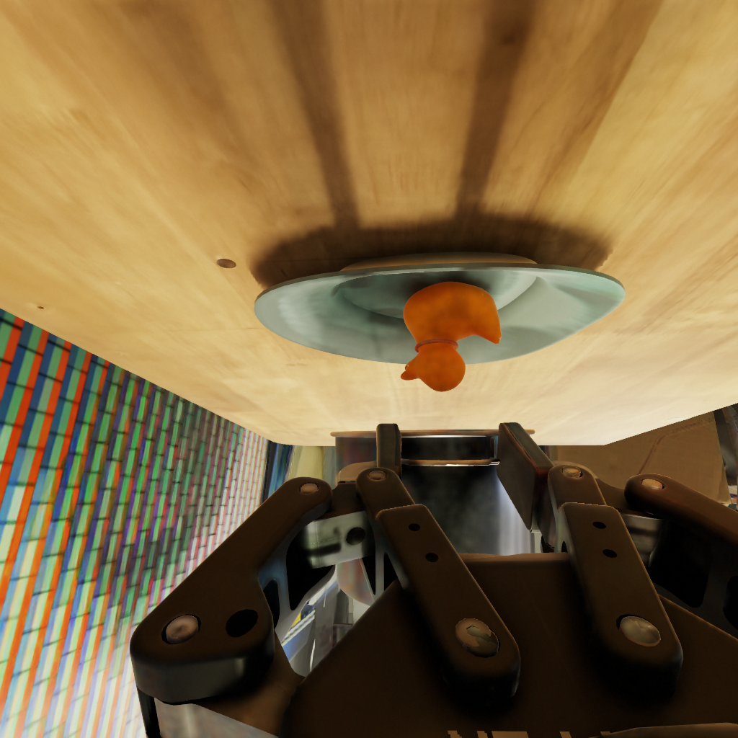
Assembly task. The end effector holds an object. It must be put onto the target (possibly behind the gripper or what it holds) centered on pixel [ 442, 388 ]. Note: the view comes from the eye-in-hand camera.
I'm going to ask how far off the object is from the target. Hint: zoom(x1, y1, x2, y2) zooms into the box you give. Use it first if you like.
zoom(280, 280, 590, 590)
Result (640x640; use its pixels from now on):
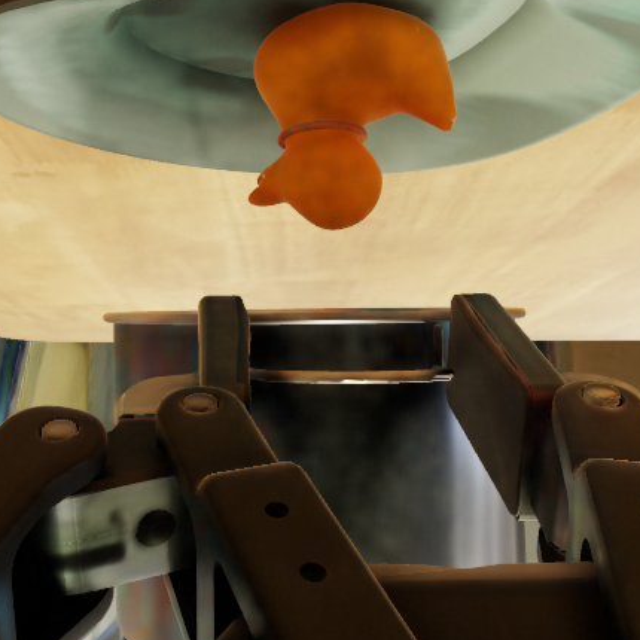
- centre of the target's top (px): [334, 223]
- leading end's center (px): [308, 309]
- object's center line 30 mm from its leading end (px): [312, 440]
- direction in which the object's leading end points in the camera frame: [-0.01, -0.99, 0.13]
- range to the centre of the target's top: 22.6 cm
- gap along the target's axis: 20 mm
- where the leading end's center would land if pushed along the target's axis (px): [305, 224]
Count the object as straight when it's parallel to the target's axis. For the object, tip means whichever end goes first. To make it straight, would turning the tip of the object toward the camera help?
No
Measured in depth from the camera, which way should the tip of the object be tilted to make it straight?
Away from the camera
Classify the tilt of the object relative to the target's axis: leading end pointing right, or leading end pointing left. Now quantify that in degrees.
0°
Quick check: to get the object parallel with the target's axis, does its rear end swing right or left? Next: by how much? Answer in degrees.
0°
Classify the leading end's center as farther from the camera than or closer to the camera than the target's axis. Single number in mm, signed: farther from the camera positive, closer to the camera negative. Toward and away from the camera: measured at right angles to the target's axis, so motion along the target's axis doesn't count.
0
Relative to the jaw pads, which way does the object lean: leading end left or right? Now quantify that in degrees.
0°
